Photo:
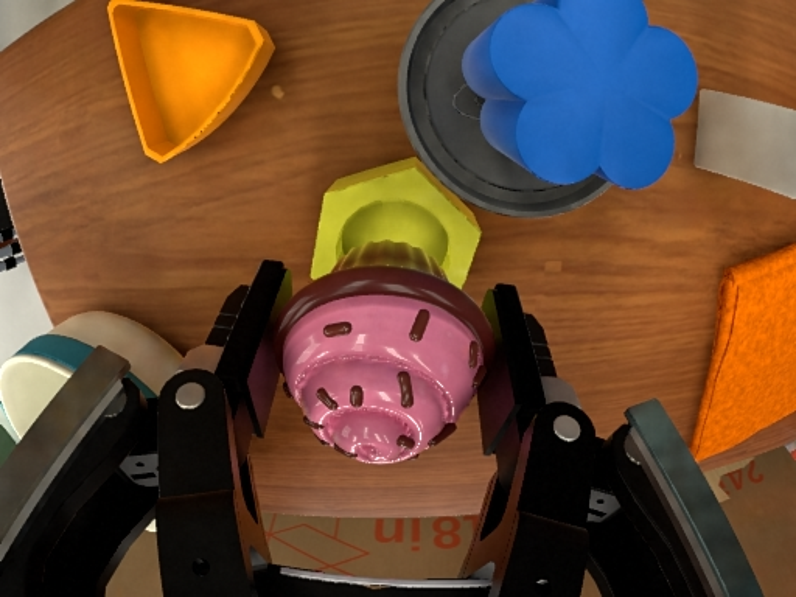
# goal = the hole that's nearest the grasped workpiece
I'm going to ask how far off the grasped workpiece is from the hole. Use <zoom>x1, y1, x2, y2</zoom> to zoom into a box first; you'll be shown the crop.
<zoom>140, 60, 590, 510</zoom>
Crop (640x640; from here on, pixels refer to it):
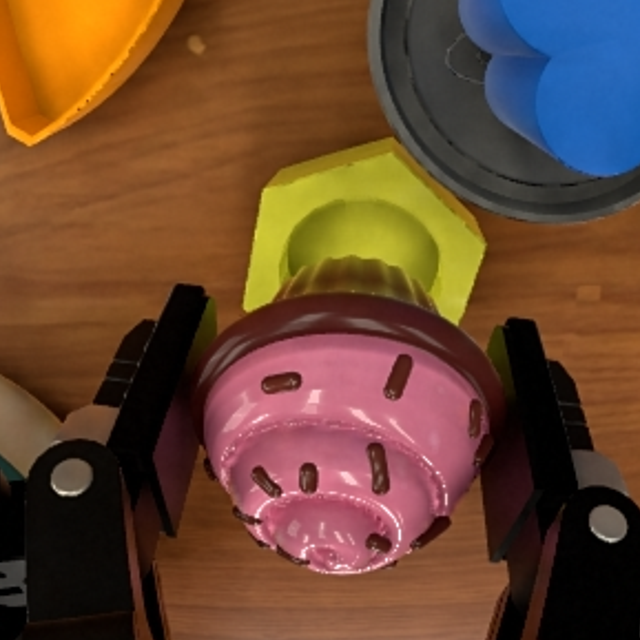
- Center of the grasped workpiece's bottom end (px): (353, 323)
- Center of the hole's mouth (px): (360, 276)
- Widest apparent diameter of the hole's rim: 164 px
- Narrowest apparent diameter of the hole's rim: 151 px
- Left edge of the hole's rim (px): (278, 266)
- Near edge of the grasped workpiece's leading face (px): (363, 252)
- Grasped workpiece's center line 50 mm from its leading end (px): (337, 556)
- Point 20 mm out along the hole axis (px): (355, 312)
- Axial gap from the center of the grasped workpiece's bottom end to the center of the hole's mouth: 29.8 mm
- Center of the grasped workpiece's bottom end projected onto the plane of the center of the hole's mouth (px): (361, 268)
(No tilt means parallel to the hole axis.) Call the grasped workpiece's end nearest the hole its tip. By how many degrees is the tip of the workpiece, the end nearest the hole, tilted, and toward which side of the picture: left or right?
2° to the left
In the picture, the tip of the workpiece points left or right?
left
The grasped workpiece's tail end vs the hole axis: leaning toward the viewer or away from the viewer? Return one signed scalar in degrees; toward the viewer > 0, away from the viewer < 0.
-13
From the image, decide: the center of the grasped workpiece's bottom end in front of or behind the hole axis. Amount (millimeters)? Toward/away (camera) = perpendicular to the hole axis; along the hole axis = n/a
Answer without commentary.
In front, 2.2 mm
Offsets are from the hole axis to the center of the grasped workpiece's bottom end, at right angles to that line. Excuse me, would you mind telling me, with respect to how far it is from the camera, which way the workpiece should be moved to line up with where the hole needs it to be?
Farther from the camera
